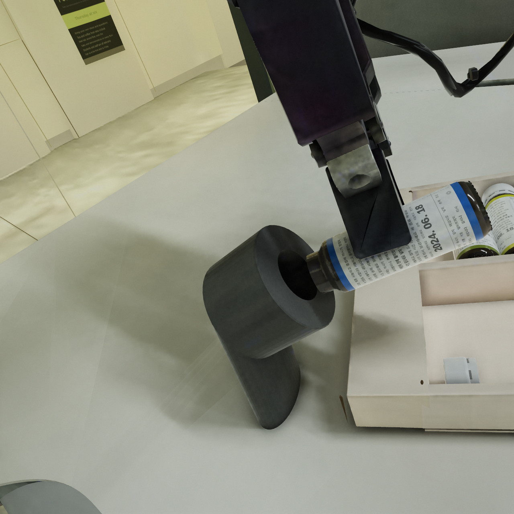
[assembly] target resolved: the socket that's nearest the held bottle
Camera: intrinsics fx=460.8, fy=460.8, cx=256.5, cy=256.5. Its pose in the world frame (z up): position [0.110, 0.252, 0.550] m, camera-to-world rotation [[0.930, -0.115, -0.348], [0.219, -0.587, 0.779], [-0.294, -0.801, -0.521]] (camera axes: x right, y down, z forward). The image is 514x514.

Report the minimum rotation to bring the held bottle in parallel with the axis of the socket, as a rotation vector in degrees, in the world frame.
[4, -14, -8]
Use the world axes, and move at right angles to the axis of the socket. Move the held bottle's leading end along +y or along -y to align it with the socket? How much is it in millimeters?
1.7 mm +y
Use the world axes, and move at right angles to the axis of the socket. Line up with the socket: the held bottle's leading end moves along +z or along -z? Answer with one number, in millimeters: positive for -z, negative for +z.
-3.3
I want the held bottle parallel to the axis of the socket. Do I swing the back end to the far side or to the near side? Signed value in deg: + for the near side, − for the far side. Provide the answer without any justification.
15
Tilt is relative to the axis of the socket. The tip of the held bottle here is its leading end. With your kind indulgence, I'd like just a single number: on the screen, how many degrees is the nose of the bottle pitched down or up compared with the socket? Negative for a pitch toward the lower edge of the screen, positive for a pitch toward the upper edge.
+8°
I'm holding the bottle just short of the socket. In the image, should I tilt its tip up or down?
Down
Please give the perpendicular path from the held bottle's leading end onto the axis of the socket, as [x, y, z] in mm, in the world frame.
[-1.8, 1.7, 3.3]
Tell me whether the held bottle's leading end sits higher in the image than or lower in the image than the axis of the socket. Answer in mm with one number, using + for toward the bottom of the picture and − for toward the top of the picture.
4.1
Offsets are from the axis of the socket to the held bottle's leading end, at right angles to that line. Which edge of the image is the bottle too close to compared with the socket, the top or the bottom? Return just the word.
bottom
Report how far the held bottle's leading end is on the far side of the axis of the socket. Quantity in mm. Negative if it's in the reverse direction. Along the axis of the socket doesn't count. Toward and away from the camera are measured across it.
0.2
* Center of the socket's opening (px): (298, 274)
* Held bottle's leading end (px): (315, 274)
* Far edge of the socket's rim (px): (309, 267)
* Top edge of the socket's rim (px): (282, 250)
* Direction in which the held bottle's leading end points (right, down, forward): [-0.86, 0.39, 0.34]
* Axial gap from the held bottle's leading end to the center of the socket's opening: 7.5 mm
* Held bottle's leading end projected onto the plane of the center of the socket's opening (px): (303, 282)
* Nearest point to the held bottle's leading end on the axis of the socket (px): (310, 266)
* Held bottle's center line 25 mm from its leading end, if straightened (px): (362, 246)
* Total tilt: 17°
